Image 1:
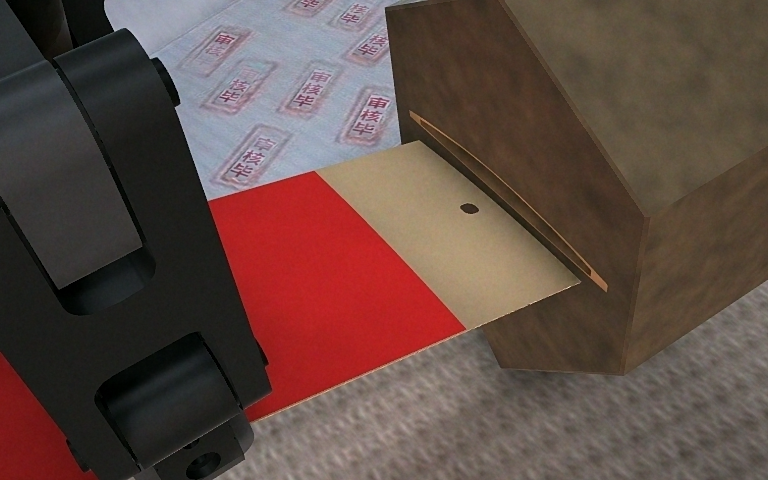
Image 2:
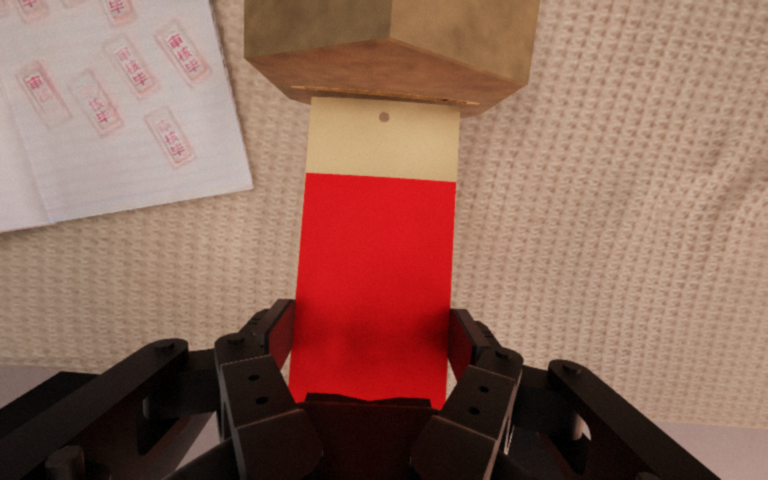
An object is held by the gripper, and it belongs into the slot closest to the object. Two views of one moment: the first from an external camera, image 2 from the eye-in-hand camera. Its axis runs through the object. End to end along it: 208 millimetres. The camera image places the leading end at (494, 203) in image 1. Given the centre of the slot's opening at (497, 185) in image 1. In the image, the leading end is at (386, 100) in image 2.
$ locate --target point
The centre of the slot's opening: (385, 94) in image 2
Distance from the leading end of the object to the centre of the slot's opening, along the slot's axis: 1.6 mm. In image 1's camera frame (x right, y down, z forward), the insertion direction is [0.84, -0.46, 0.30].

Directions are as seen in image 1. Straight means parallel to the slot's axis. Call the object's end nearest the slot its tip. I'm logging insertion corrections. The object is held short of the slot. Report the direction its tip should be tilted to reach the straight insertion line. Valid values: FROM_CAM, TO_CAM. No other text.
TO_CAM
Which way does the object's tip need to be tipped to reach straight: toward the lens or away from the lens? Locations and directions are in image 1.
Toward the lens, by 12°.
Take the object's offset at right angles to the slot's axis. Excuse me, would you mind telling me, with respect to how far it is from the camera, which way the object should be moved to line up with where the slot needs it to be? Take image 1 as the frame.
Nearer the camera
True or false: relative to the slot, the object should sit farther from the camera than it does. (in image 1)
False
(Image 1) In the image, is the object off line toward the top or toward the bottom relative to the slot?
Toward the bottom
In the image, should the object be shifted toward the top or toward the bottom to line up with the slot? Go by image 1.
Toward the top
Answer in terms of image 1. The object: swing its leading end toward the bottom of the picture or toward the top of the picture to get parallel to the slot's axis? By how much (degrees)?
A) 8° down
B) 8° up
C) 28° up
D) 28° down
B
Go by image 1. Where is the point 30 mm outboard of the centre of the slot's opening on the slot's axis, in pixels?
(404, 236)
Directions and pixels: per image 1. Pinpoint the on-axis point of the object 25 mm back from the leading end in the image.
(419, 229)
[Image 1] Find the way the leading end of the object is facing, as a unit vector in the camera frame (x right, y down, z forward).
[0.83, -0.29, 0.47]
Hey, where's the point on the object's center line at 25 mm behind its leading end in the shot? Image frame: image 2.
(382, 153)
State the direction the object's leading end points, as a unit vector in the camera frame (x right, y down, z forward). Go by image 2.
[0.06, -1.00, 0.07]
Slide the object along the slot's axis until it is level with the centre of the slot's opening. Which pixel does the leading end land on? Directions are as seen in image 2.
(386, 97)
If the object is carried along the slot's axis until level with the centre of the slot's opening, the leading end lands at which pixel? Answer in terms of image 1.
(498, 200)
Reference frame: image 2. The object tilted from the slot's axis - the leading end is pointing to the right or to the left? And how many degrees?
1° left
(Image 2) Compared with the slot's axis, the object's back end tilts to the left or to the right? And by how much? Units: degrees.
1° right
